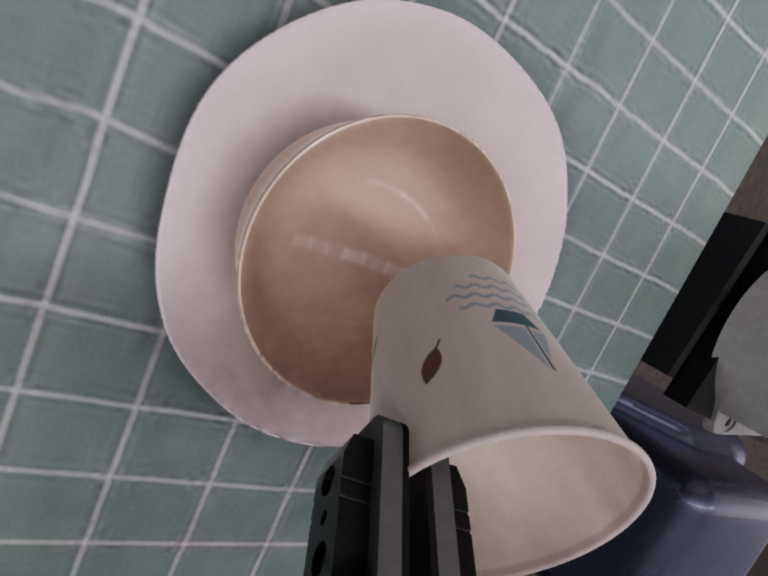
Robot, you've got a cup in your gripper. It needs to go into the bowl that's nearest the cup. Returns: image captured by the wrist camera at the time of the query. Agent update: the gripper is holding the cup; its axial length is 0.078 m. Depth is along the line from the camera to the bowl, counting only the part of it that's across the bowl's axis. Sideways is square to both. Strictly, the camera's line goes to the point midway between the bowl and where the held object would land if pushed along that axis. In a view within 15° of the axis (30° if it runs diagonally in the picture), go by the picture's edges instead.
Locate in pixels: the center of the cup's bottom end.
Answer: (444, 309)
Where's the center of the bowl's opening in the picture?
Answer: (392, 273)
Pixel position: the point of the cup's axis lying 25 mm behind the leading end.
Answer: (460, 361)
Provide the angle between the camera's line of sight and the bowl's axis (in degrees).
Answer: 33
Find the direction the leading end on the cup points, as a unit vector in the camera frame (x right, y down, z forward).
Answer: [-0.11, -0.63, 0.77]
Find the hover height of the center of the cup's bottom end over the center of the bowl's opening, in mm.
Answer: 23.1
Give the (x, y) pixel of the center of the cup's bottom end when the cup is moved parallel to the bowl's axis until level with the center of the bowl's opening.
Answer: (414, 286)
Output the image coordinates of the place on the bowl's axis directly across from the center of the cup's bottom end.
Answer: (421, 295)
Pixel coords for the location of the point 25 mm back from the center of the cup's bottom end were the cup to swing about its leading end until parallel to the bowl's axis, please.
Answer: (485, 340)
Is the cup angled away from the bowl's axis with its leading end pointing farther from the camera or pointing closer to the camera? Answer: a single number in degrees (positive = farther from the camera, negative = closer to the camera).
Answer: 2
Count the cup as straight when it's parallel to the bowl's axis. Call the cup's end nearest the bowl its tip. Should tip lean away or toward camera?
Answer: toward
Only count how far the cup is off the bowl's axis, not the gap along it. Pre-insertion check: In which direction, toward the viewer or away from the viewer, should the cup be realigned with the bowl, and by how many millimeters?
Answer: Toward the viewer, 12.2 mm
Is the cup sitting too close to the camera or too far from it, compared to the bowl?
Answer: Too far
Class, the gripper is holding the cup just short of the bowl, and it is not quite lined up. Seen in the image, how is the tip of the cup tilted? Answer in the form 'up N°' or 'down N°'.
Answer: up 24°
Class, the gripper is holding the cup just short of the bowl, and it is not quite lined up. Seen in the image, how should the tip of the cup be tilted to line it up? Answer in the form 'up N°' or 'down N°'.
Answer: down 24°
